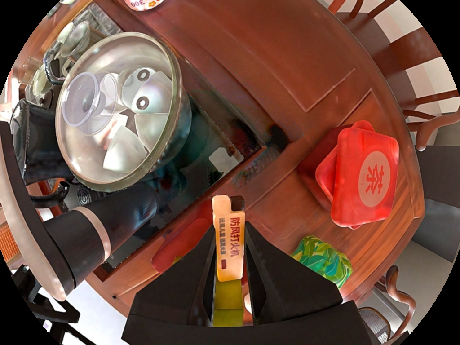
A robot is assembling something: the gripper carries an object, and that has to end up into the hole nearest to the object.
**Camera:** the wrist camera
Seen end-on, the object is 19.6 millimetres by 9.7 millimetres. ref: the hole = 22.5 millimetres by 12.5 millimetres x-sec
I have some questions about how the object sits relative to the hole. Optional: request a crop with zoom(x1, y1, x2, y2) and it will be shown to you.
zoom(150, 190, 290, 330)
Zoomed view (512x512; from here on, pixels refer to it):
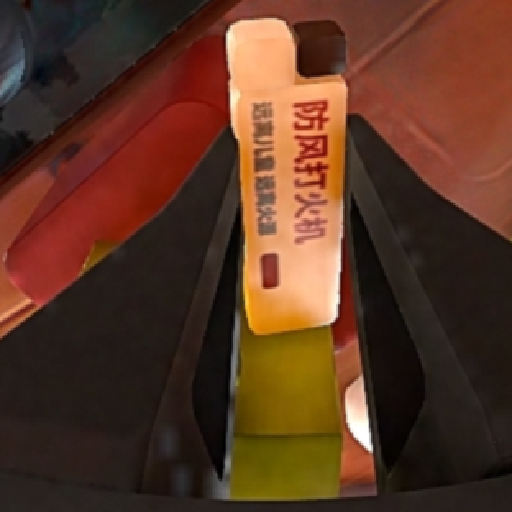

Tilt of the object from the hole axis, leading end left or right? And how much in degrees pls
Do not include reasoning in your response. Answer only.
1.0° right

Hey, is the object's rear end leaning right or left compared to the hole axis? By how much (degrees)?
1.0° left

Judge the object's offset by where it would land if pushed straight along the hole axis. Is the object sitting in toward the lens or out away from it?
out

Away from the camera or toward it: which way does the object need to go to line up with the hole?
toward

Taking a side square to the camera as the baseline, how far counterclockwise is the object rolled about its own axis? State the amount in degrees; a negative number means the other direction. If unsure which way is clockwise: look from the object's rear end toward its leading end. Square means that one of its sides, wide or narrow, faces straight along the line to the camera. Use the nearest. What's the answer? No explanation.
11.1

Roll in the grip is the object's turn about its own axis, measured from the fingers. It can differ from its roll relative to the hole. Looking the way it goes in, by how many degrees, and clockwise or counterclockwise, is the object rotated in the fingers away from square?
It's rotated 10.4° counterclockwise away from square.

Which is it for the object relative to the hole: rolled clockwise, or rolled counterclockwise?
Counterclockwise

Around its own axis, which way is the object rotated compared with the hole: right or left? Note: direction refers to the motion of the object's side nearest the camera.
Right

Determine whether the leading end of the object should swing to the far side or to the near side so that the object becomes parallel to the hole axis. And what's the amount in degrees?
7.2° to the near side

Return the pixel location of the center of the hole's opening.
(187, 364)

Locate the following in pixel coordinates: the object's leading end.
(291, 317)

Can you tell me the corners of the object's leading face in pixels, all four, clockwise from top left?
(246, 308), (326, 296), (337, 325), (253, 338)

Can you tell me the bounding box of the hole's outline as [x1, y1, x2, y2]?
[128, 341, 242, 387]

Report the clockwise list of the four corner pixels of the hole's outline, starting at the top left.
(139, 341), (242, 346), (239, 387), (128, 380)

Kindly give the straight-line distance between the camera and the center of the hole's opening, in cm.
13.7 cm

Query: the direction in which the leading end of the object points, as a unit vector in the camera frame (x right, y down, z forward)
[0.01, 0.97, 0.24]

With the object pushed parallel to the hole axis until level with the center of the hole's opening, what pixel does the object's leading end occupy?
(291, 320)

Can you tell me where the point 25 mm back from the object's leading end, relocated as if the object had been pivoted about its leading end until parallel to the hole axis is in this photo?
(290, 230)

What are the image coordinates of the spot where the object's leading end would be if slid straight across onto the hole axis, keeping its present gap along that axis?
(186, 360)
